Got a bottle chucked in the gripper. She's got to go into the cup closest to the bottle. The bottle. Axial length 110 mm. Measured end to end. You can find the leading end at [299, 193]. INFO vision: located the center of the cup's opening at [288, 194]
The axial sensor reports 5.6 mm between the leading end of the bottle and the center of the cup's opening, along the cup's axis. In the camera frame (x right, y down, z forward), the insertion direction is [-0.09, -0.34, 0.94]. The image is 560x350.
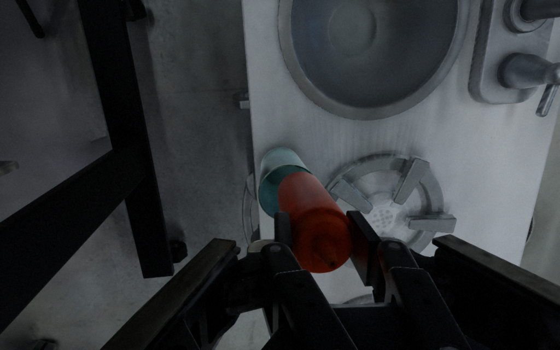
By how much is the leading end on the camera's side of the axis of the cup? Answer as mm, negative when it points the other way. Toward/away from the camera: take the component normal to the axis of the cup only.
0
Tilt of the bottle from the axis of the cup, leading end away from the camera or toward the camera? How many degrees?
Away, 7°
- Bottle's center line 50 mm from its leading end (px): [310, 216]
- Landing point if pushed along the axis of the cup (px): [298, 190]
